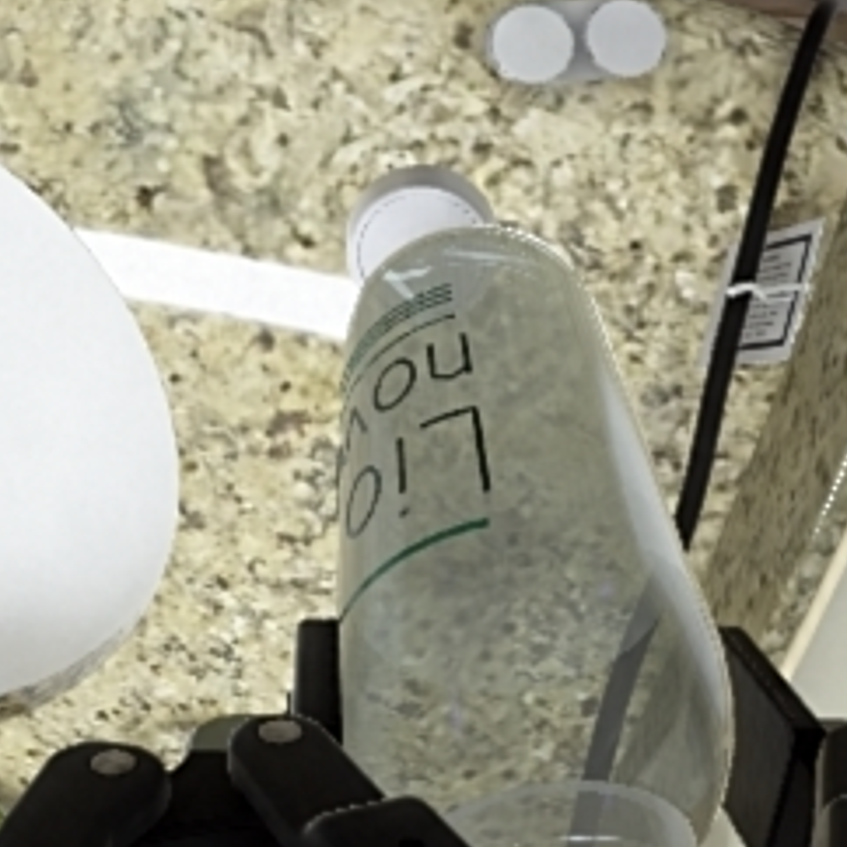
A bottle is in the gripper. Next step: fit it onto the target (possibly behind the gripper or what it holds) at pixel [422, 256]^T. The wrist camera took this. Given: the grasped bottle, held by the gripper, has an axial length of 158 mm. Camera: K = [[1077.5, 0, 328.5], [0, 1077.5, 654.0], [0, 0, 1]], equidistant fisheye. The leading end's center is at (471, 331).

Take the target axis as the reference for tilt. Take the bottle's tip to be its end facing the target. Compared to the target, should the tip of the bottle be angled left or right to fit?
Right.
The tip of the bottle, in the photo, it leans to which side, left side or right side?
left
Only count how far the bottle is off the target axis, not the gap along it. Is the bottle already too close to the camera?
No
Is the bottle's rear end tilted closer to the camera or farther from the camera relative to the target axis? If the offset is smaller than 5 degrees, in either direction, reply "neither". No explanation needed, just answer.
Farther
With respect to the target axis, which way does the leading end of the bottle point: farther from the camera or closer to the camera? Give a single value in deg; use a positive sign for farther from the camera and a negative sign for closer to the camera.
-14.5
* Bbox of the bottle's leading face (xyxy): [349, 222, 593, 428]
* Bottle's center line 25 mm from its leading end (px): (483, 395)
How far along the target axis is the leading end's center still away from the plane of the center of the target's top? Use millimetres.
Unclear when looking along the axis: roughly 0 to 12 mm. A look from the side would help.
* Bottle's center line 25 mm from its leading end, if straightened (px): (476, 368)
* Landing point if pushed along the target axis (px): (470, 319)
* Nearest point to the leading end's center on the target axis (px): (422, 266)
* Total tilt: 14.7 degrees
